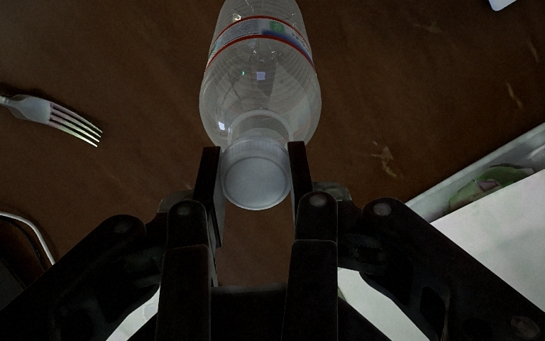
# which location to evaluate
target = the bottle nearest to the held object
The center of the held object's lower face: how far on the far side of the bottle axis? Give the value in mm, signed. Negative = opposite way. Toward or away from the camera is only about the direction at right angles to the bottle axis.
-2.0

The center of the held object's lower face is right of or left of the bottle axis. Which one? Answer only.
Left

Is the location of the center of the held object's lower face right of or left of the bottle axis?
Left

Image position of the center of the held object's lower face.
[256, 166]

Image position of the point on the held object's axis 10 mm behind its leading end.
[255, 180]

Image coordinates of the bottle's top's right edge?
[289, 153]

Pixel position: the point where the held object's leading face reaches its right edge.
[291, 166]

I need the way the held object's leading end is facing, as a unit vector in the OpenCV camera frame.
[-0.02, -0.56, 0.83]

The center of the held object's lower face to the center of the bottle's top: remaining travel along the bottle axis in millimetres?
13.6 mm

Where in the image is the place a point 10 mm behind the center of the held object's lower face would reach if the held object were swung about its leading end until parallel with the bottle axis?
[255, 180]

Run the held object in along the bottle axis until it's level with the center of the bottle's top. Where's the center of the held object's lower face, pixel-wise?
[256, 148]

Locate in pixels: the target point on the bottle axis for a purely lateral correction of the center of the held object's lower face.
[260, 170]
